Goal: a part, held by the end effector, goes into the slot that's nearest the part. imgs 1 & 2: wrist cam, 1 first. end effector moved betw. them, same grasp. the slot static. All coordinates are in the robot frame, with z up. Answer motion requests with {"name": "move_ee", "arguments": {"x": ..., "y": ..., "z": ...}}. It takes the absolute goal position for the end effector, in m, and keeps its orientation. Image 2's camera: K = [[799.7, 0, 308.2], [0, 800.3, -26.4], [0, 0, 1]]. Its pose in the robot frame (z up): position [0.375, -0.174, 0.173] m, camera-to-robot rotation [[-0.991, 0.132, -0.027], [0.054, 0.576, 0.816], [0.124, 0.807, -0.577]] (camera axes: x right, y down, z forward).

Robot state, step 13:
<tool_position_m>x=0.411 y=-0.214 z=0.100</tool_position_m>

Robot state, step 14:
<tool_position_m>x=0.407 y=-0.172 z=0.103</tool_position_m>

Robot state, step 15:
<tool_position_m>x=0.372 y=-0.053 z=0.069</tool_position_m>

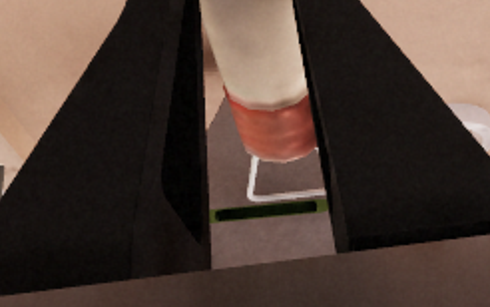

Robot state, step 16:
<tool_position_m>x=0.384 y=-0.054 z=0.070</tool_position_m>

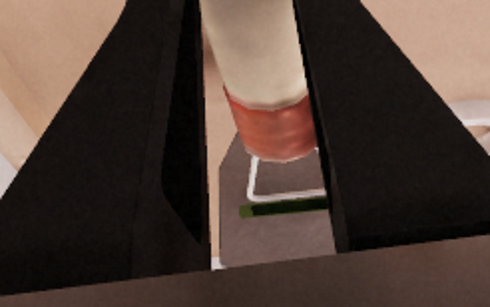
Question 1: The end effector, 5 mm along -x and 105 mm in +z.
{"name": "move_ee", "arguments": {"x": 0.379, "y": -0.054, "z": 0.175}}
